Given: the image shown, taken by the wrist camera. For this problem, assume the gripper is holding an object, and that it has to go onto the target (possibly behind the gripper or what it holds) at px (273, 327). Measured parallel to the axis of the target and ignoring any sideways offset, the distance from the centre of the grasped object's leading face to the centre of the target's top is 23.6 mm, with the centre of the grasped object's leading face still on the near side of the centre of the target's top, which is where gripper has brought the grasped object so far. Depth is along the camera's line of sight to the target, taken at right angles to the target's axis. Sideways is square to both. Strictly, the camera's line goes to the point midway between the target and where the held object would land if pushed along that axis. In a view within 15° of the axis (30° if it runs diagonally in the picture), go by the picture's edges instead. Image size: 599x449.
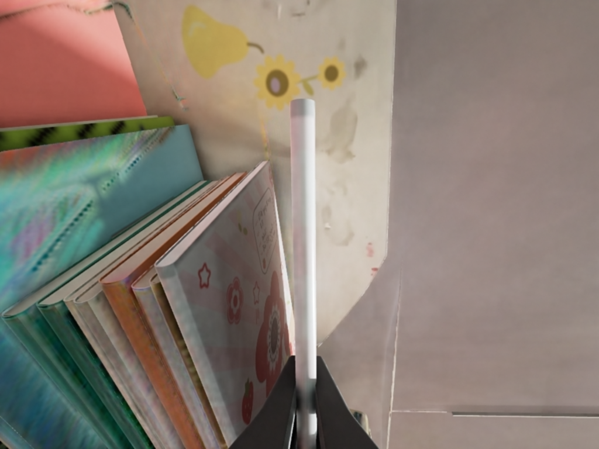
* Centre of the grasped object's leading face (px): (301, 323)
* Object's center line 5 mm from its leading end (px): (309, 323)
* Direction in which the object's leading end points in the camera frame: [-1.00, 0.01, 0.03]
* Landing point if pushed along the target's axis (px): (263, 324)
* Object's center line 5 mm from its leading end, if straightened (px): (309, 323)
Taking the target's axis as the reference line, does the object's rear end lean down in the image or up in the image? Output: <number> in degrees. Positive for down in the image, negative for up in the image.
1.2
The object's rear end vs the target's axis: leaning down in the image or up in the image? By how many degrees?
Down, 1.2°
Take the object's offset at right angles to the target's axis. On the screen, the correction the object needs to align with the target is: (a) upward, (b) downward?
(b) downward
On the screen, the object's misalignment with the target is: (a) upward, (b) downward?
(a) upward
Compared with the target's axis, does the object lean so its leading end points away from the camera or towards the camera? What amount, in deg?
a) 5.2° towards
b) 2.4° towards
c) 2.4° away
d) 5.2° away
a
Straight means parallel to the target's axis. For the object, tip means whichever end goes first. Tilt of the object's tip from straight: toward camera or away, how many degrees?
Toward, 5.2°
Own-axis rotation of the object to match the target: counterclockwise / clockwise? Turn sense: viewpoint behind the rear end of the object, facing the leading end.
Counterclockwise
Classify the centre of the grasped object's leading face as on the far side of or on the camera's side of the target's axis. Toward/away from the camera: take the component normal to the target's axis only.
Camera's side
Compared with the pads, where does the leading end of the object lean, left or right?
Left
